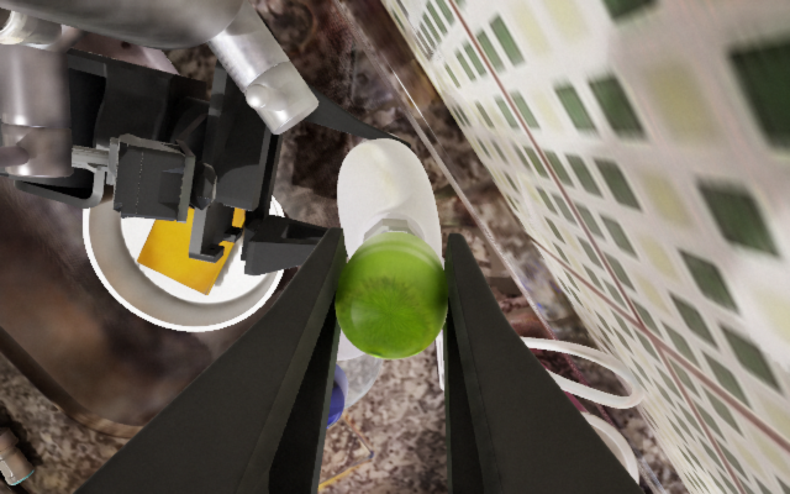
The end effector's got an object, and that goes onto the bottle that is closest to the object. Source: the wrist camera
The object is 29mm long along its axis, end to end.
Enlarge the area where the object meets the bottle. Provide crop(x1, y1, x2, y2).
crop(290, 190, 470, 370)
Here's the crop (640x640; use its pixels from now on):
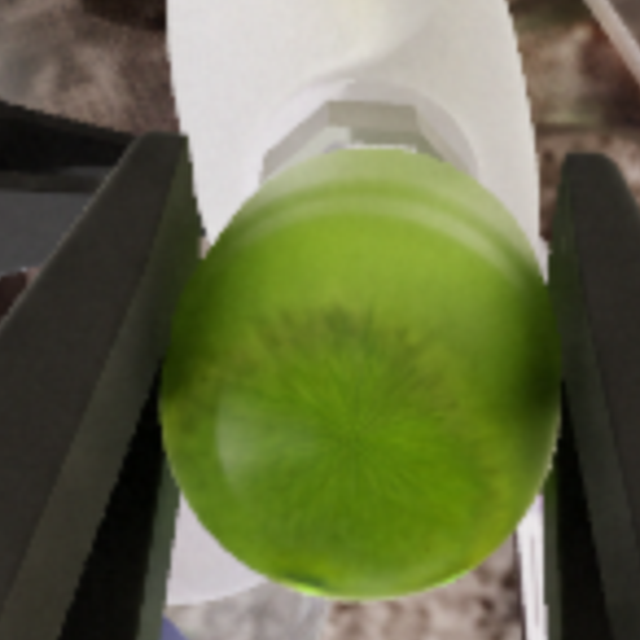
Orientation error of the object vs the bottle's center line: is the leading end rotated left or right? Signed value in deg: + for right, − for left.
3
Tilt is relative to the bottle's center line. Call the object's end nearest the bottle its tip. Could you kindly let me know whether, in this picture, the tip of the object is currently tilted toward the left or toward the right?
The tip is tilted toward the right.
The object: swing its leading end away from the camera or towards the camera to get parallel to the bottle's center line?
towards
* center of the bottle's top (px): (365, 237)
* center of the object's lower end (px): (373, 318)
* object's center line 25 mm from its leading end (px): (357, 420)
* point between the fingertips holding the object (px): (374, 198)
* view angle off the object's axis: 15 degrees
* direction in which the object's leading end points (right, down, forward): [0.04, -0.18, 0.98]
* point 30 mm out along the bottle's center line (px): (369, 352)
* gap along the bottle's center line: 23.2 mm
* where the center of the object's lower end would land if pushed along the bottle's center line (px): (370, 234)
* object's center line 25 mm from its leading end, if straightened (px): (379, 449)
